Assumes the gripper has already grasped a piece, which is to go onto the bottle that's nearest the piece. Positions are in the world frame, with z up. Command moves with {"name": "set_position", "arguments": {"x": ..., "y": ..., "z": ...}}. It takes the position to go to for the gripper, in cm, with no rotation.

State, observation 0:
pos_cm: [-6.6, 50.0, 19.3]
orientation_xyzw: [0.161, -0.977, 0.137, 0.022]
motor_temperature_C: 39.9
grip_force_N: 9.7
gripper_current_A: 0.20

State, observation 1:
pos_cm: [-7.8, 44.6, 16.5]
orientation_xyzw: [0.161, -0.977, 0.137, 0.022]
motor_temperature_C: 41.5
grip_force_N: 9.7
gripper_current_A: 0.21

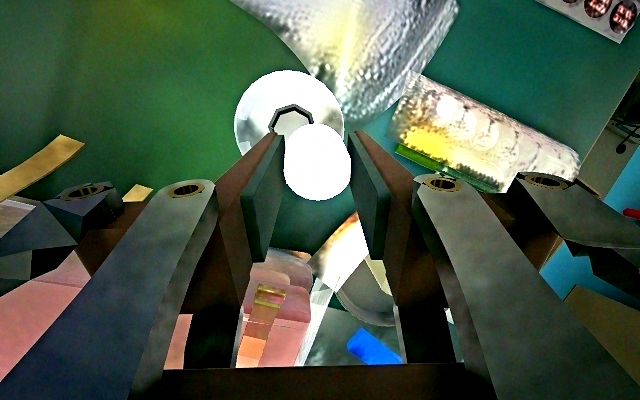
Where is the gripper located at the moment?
[-7.8, 44.6, 16.5]
